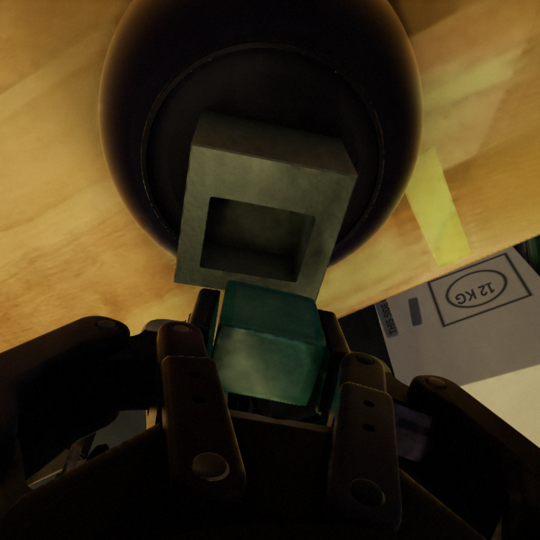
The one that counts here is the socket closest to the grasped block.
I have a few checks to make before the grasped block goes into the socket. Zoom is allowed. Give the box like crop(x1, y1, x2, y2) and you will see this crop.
crop(130, 120, 450, 440)
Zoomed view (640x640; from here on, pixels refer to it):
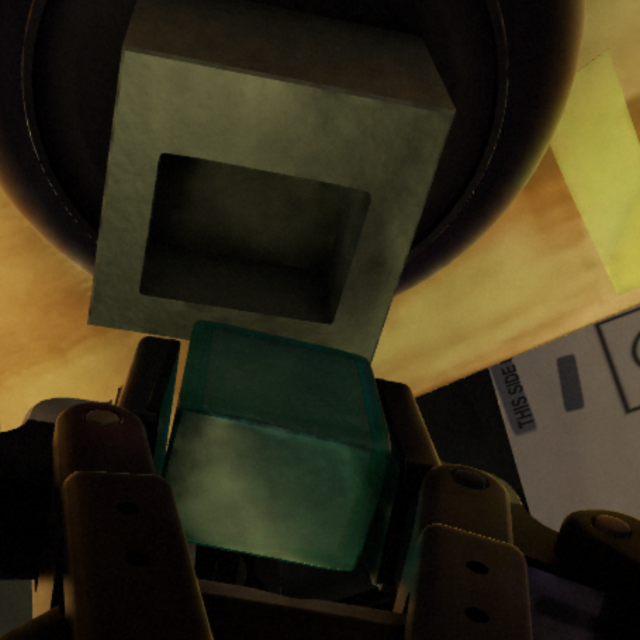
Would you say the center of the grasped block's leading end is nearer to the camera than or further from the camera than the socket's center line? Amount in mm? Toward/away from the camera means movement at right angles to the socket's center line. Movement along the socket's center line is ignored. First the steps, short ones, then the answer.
Leading end at (268, 394), socket at (252, 243)
Gap along the axis ≈ 16.4 mm
Pushed straight in, it lands at (266, 343)
Its miss has a component of 99.6 px further from the camera
Scale that way ≈ 4.28 px/mm
Offset = 99.6 / 4.28 = 23.3 mm
So: Further, 23.3 mm
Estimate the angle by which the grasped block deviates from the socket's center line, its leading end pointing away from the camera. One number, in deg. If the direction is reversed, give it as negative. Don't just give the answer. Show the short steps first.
If it were straight, the grasped block would be seen about 39° from end-on
It's seen about 26° from end-on
Its back end leans 39 - 26 = 13° nearer to the camera, so its leading end points further from the camera
So: 13
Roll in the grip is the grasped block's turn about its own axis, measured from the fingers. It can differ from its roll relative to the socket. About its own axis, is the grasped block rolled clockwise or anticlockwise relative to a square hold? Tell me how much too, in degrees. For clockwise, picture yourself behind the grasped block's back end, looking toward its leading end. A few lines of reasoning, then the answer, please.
Across its leading end, its midline runs from (181, 377) to (352, 412)
Square in the fingers, that would run from (181, 379) to (353, 409)
So it's rolled about 2° clockwise
So: Clockwise, 2°
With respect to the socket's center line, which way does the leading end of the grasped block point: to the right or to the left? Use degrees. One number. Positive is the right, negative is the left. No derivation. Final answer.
0
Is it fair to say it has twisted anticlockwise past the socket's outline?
No
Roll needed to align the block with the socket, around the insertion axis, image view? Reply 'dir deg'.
ccw 2
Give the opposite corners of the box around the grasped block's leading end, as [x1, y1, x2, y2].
[168, 316, 369, 469]
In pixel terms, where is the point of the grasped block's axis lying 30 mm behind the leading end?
(270, 478)
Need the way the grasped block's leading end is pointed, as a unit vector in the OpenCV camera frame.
[-0.02, -0.34, 0.94]
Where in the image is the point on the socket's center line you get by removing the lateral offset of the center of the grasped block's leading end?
(252, 291)
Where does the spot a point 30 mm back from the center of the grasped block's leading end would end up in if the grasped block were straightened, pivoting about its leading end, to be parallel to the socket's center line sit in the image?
(271, 513)
